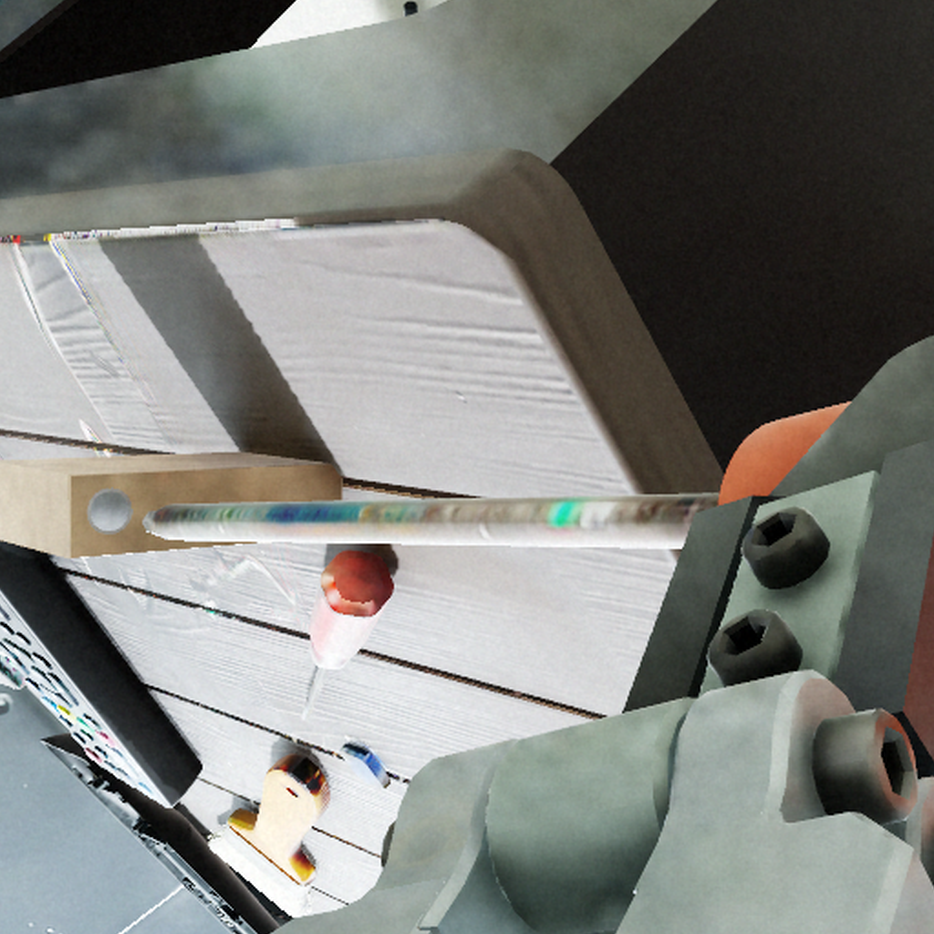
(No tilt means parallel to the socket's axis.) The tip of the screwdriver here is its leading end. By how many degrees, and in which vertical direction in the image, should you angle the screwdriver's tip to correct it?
5° up
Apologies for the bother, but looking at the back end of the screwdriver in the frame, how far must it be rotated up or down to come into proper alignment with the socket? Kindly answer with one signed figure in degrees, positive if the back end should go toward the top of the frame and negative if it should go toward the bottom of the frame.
-5°
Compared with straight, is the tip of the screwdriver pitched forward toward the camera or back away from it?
The tip is pitched back away from the camera.
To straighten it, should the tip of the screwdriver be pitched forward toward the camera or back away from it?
The tip should be pitched forward toward the camera.
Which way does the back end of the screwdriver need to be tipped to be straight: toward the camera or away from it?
The back end needs to be tipped away from the camera.
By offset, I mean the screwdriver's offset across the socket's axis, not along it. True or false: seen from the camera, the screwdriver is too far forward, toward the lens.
False
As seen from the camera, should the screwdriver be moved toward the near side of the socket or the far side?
near
